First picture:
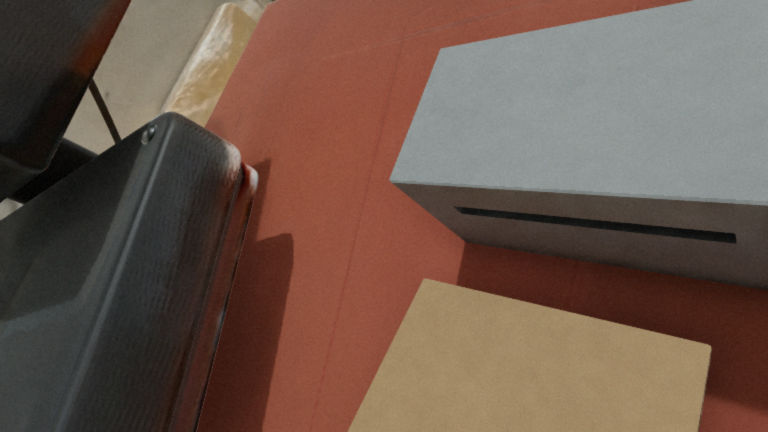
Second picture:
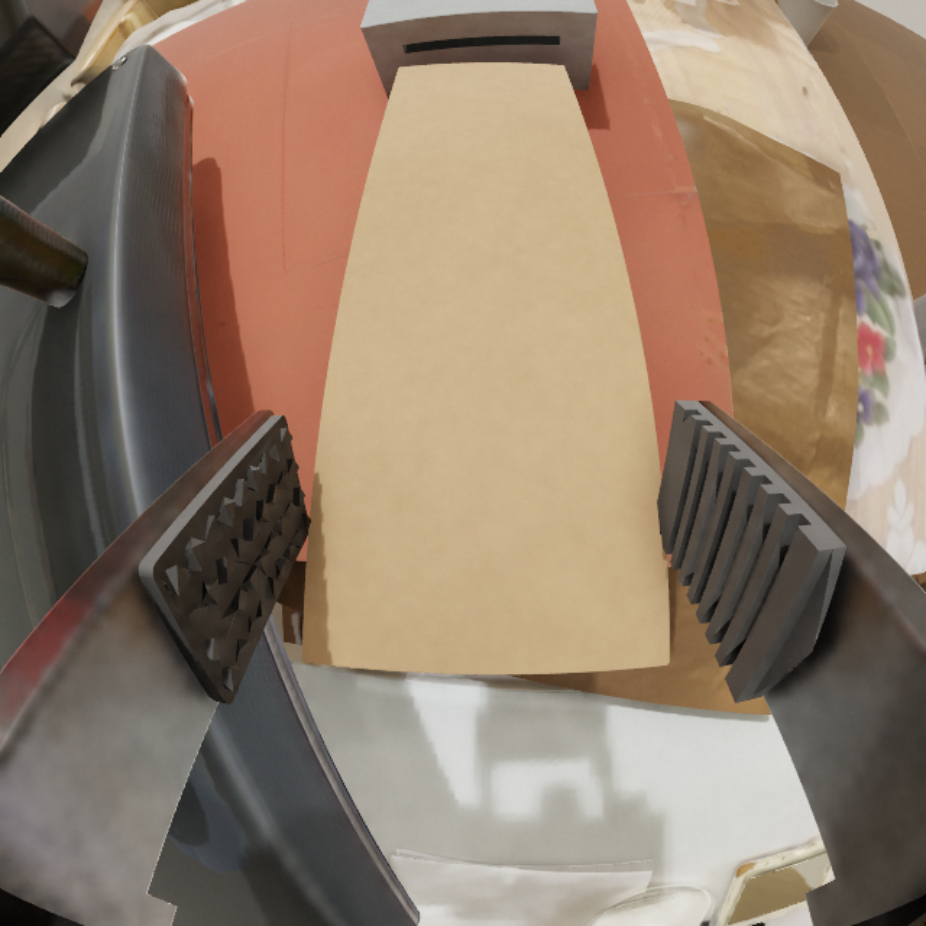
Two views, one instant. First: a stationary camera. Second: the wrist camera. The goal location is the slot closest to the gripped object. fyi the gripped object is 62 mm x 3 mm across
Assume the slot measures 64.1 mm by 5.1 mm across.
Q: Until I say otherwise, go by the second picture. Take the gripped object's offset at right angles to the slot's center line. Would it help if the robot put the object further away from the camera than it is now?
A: Yes

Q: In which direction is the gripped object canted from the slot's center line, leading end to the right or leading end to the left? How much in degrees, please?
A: 1° left

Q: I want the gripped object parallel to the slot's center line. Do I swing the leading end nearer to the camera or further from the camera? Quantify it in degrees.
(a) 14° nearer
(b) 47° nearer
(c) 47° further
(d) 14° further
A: a

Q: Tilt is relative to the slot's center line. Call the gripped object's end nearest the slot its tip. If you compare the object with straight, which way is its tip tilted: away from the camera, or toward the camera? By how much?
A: Away from the camera, 14 degrees

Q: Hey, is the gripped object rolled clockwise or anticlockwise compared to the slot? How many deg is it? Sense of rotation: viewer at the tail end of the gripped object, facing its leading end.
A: 4° clockwise

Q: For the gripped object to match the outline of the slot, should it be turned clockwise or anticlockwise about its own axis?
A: anticlockwise
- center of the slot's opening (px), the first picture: (568, 221)
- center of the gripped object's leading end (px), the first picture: (541, 308)
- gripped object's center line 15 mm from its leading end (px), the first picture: (519, 370)
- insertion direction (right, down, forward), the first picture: [0.35, -0.90, 0.25]
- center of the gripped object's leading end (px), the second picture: (481, 65)
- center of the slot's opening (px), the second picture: (481, 41)
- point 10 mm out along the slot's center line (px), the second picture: (480, 54)
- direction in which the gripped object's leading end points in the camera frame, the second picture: [0.02, -0.96, 0.30]
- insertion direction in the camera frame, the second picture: [0.02, -1.00, 0.05]
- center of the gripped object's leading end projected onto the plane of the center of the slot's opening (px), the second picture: (481, 36)
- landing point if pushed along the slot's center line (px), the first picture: (567, 216)

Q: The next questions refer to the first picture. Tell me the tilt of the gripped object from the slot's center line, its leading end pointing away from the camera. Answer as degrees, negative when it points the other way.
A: 14
